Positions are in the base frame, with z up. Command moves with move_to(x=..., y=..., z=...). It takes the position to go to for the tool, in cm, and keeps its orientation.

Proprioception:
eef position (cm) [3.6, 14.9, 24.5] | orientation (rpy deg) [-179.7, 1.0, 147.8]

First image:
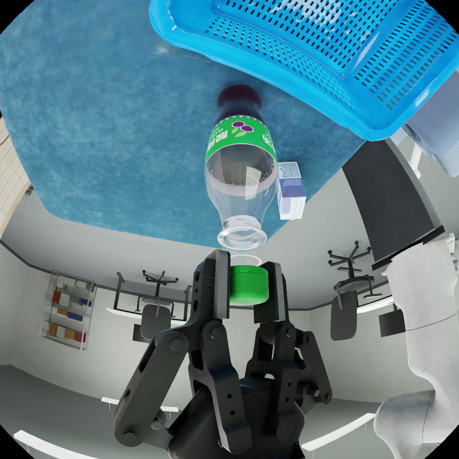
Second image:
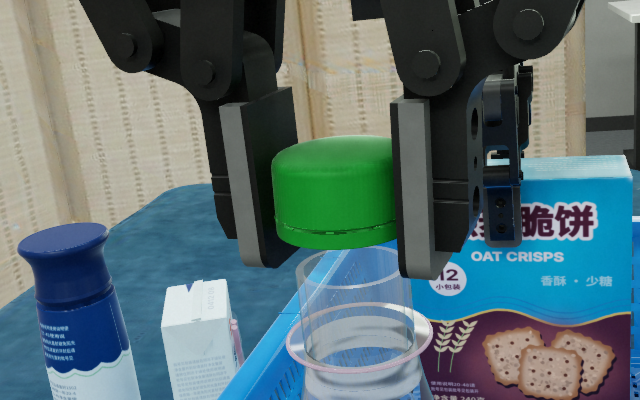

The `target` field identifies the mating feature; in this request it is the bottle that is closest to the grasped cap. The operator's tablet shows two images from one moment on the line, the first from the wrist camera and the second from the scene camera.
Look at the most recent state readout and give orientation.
[-179.7, 1.0, 147.8]
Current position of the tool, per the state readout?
[3.6, 14.9, 24.5]
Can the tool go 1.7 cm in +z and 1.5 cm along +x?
move_to(x=5.1, y=14.9, z=26.2)
